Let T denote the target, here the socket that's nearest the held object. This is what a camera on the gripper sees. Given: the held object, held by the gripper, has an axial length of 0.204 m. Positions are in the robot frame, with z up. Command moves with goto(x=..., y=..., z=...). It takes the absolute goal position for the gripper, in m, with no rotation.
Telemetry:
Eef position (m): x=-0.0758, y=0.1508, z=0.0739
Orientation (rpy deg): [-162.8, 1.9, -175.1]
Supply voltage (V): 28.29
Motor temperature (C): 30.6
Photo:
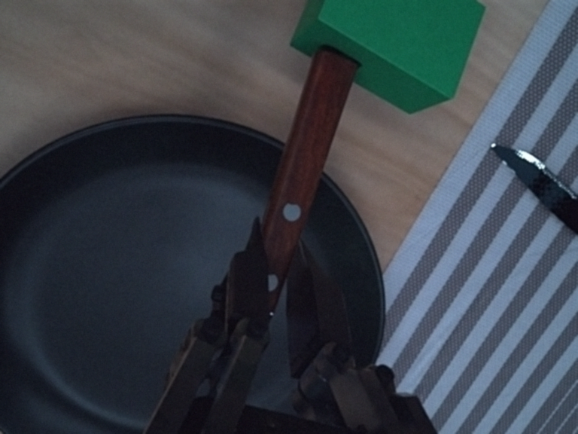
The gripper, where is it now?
x=-0.0758, y=0.1508, z=0.0739
